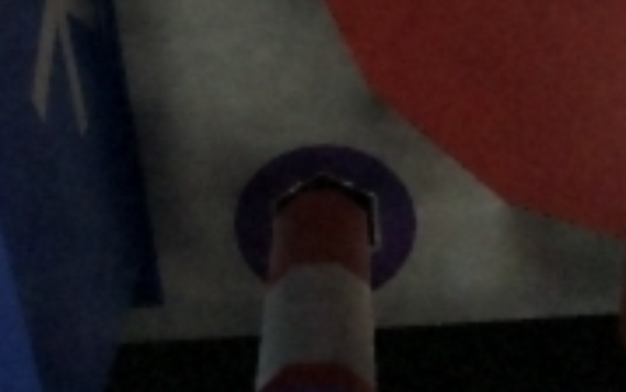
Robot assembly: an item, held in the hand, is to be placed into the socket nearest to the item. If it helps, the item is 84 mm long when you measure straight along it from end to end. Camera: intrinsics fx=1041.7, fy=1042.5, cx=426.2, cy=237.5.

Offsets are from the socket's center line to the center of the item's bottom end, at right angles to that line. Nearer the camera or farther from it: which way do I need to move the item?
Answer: Farther from it.
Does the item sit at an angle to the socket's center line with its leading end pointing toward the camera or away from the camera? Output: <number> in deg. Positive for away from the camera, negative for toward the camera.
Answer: 0
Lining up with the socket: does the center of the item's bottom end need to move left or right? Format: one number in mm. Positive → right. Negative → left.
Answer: 1
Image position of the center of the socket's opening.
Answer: (325, 227)
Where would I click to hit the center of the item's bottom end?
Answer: (323, 207)
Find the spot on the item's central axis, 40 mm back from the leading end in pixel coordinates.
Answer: (319, 339)
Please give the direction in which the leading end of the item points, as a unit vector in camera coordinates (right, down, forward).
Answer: [-0.07, -0.50, 0.86]
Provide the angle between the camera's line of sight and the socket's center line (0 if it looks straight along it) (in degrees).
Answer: 29°
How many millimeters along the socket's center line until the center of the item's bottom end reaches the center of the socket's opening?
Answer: 3 mm
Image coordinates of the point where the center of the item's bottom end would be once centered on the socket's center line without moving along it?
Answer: (325, 235)
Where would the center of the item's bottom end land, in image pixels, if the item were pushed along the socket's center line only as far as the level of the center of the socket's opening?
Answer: (323, 199)
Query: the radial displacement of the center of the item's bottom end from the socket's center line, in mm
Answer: 6 mm
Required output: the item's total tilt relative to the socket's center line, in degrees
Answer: 1°
